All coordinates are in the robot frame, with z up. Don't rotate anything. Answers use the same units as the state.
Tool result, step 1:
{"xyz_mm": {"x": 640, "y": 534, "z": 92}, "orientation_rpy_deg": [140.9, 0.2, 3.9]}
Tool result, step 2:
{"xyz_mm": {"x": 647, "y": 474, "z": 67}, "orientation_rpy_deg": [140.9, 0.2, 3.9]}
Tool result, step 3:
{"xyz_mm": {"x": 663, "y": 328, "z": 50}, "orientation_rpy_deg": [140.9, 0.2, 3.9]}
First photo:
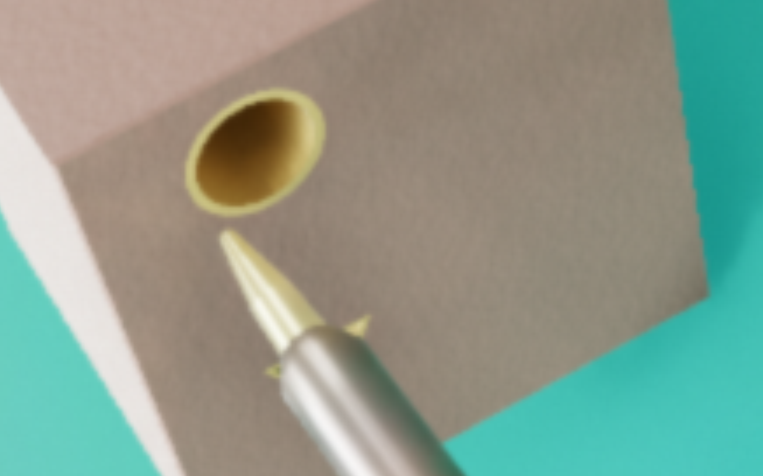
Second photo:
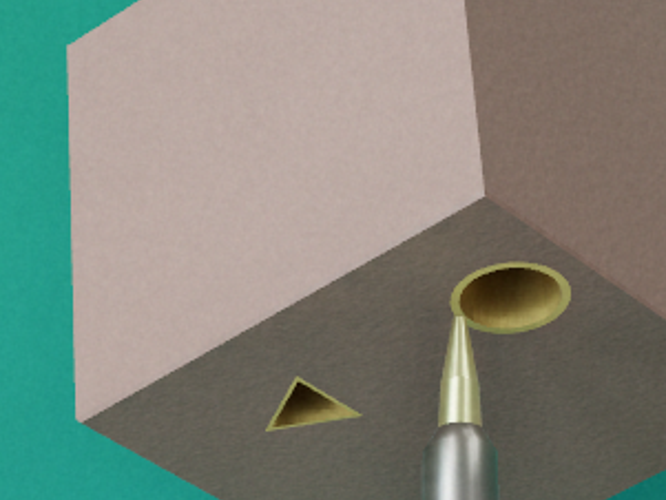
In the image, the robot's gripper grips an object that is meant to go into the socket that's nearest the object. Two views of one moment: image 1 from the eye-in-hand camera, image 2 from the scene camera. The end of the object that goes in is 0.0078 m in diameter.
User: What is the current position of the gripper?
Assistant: {"x": 663, "y": 328, "z": 50}
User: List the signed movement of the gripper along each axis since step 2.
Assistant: {"x": 16, "y": -146, "z": -17}
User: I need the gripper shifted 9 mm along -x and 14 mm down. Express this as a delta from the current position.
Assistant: {"x": -9, "y": 0, "z": -14}
